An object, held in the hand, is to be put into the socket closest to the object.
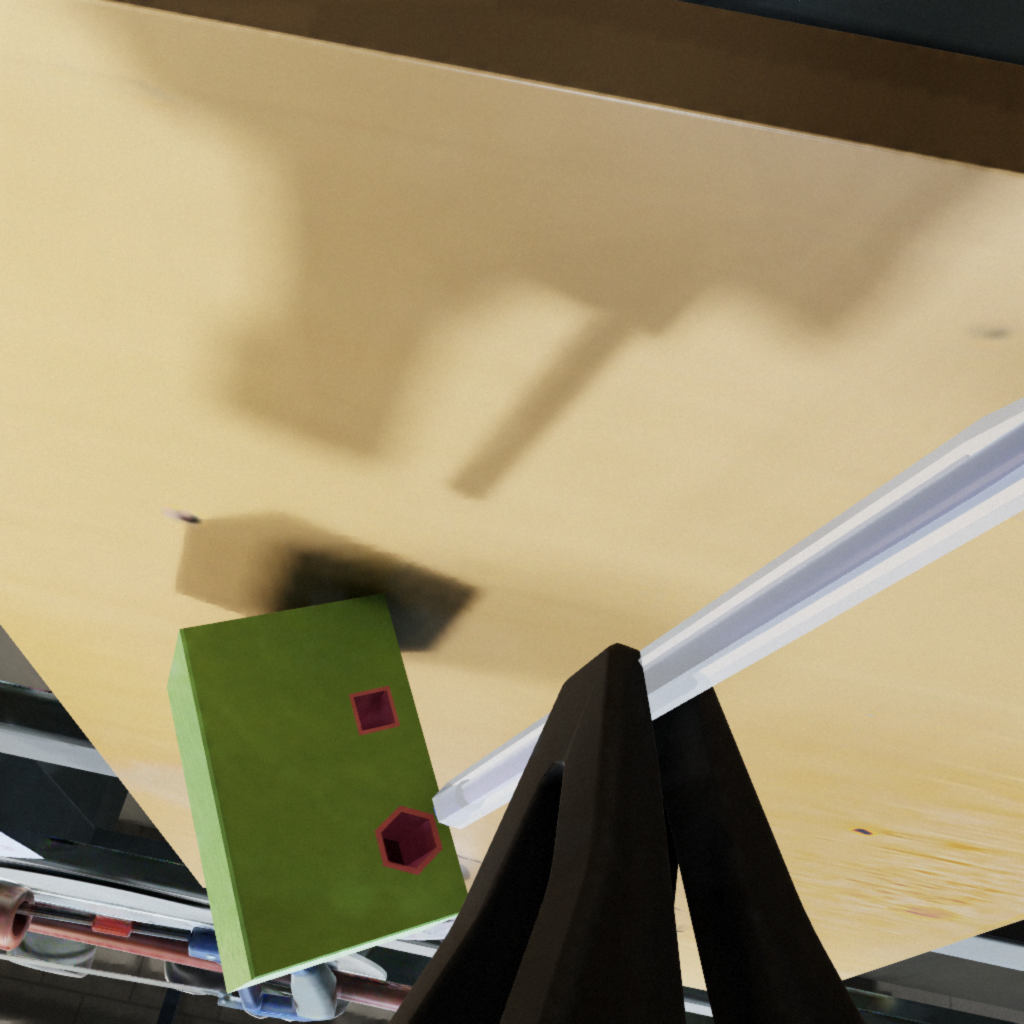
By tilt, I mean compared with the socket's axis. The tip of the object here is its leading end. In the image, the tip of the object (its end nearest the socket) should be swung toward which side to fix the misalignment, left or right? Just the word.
right

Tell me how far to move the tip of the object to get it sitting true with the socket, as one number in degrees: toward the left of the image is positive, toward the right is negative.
-4°

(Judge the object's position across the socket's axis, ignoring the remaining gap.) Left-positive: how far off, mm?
1.8 mm

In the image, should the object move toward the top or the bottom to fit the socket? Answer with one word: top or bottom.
top

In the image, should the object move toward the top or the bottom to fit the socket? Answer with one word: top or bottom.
top

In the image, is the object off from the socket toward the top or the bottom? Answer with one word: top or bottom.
bottom
